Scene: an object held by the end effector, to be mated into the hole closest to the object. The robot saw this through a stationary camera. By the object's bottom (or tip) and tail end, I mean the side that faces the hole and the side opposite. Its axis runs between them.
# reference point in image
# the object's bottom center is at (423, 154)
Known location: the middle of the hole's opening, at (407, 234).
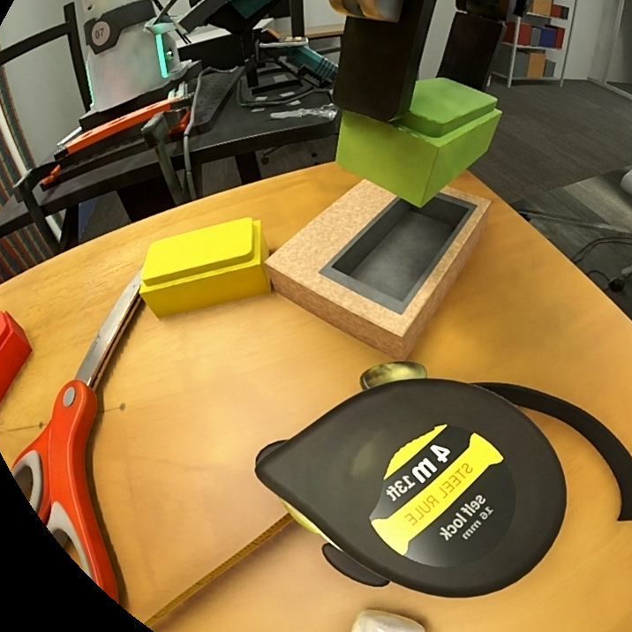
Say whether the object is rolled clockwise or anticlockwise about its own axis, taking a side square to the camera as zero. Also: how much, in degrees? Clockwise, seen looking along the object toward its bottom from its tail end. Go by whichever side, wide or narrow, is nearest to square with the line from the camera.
21 degrees clockwise
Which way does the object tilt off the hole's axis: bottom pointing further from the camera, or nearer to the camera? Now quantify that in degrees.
2 degrees nearer
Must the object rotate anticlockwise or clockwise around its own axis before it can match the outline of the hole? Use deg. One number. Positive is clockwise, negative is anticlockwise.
0
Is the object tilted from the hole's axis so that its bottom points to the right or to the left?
left
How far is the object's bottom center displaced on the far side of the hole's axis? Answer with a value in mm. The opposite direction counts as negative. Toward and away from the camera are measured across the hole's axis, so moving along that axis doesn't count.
+0.3
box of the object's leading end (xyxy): [334, 123, 487, 208]
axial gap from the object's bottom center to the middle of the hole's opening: 39.0 mm
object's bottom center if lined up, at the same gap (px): (408, 154)
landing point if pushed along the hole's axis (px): (419, 234)
